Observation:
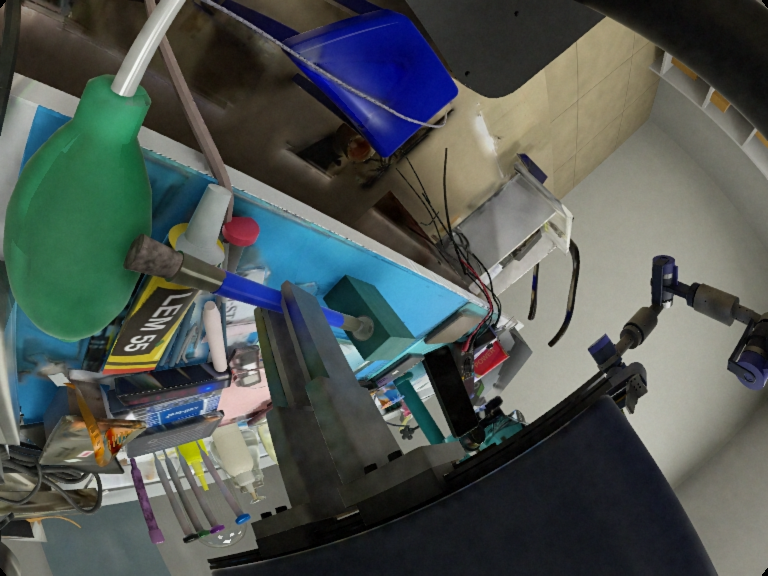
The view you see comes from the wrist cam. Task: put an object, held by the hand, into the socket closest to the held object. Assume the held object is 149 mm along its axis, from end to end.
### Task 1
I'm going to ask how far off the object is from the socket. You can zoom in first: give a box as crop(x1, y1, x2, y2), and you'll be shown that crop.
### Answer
crop(310, 270, 410, 370)
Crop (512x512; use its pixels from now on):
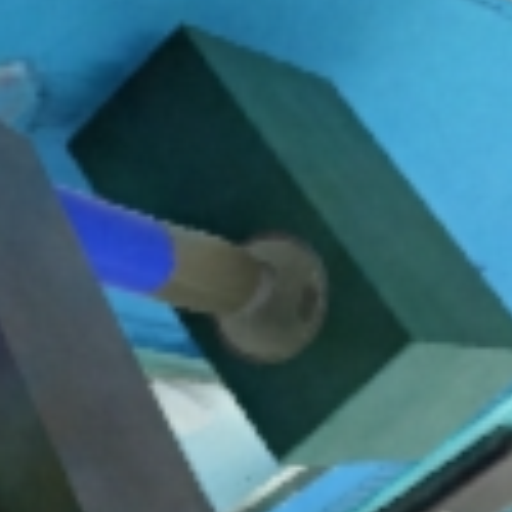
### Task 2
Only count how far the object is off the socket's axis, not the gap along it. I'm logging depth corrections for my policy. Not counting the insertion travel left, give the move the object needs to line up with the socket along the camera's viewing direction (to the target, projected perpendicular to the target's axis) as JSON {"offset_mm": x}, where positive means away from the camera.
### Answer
{"offset_mm": -2.0}
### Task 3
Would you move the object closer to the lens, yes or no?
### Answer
Yes
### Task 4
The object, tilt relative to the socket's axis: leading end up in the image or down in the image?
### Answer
Down
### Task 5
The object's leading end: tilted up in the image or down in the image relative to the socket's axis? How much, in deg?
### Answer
Down, 4°
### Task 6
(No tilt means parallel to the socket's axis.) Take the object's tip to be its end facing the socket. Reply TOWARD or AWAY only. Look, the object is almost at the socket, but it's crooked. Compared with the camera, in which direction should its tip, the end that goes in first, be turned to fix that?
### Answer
TOWARD
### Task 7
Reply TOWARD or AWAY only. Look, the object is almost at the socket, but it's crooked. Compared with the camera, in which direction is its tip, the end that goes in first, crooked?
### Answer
AWAY
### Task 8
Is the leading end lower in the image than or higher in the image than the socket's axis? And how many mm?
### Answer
Higher, 0.9 mm
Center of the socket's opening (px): (267, 297)
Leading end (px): (247, 287)
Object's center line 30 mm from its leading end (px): (128, 251)
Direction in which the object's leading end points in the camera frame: [0.36, 0.23, 0.90]
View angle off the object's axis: 27°
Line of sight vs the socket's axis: 31°
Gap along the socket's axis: 1.8 mm
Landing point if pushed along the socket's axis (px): (254, 288)
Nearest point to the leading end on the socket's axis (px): (260, 296)
